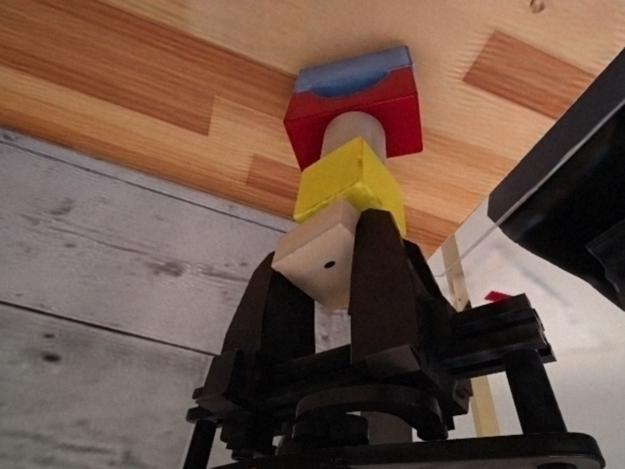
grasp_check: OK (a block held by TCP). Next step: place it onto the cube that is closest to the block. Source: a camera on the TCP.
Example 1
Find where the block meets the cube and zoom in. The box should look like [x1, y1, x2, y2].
[220, 110, 450, 340]
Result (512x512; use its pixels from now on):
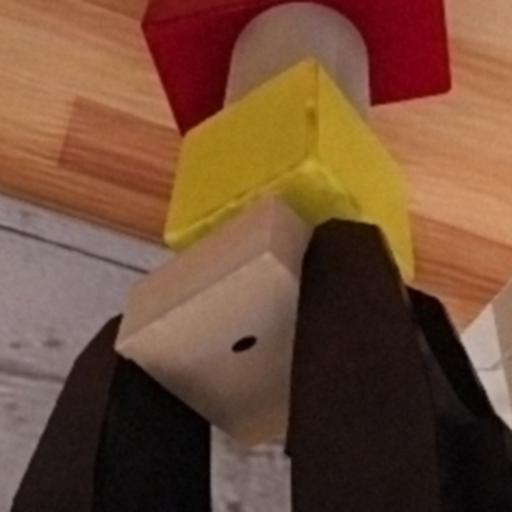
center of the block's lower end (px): (263, 297)
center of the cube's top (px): (288, 264)
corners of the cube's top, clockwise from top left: (159, 242), (311, 160), (415, 286), (269, 347)
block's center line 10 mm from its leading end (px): (257, 344)
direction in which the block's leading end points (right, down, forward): [0.13, -0.67, 0.73]
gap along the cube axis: 4.4 mm
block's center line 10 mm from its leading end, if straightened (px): (259, 347)
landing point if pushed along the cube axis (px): (264, 277)
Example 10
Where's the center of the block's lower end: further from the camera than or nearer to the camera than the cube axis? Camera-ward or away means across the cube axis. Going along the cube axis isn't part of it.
further
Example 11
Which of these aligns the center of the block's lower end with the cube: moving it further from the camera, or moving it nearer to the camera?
nearer
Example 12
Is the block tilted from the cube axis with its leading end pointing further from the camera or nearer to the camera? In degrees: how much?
2.7° further
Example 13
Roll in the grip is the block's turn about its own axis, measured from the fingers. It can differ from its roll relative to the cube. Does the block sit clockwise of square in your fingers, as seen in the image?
No
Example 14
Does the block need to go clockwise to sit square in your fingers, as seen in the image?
Yes
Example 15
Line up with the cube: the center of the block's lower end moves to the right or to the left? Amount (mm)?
3.6 mm right
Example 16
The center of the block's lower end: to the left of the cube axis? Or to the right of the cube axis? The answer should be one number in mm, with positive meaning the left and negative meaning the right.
3.6
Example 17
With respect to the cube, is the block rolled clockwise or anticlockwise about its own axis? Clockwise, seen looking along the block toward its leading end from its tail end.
anticlockwise
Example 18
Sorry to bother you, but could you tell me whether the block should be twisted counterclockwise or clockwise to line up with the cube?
Clockwise
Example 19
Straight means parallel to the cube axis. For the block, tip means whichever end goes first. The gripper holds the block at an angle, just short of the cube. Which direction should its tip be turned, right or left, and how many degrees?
Left, 1.9 degrees
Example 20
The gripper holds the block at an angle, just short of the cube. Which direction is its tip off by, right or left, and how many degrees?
Right, 1.9 degrees
